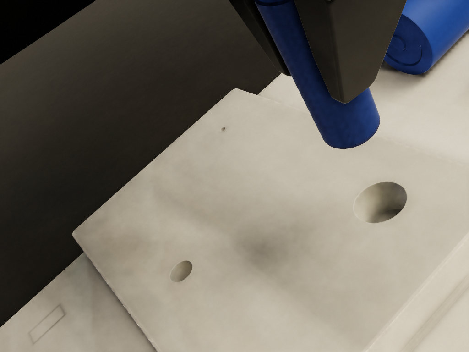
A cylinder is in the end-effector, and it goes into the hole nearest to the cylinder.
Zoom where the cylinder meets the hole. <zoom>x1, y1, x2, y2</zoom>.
<zoom>259, 60, 469, 270</zoom>
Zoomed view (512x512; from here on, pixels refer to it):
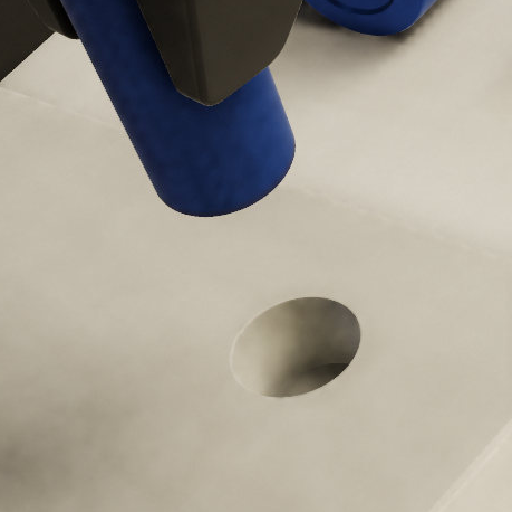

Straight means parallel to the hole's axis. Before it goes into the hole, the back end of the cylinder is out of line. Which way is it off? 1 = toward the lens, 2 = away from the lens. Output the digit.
1

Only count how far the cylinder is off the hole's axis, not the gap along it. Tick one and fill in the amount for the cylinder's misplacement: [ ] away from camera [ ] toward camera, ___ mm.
Toward camera, 2.6 mm

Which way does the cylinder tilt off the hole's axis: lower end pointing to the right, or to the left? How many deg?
Left, 1.1 degrees

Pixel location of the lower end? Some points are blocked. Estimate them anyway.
(223, 162)

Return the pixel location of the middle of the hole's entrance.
(294, 345)

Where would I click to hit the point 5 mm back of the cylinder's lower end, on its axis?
(210, 133)

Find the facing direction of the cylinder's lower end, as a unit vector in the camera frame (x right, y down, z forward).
[0.43, 0.58, 0.69]

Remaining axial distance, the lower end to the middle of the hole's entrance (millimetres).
33.2 mm

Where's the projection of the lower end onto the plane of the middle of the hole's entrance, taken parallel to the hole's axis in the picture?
(312, 353)

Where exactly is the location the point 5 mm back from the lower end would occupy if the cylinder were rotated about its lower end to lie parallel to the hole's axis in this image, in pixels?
(208, 129)

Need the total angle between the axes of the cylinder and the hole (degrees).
9.1 degrees
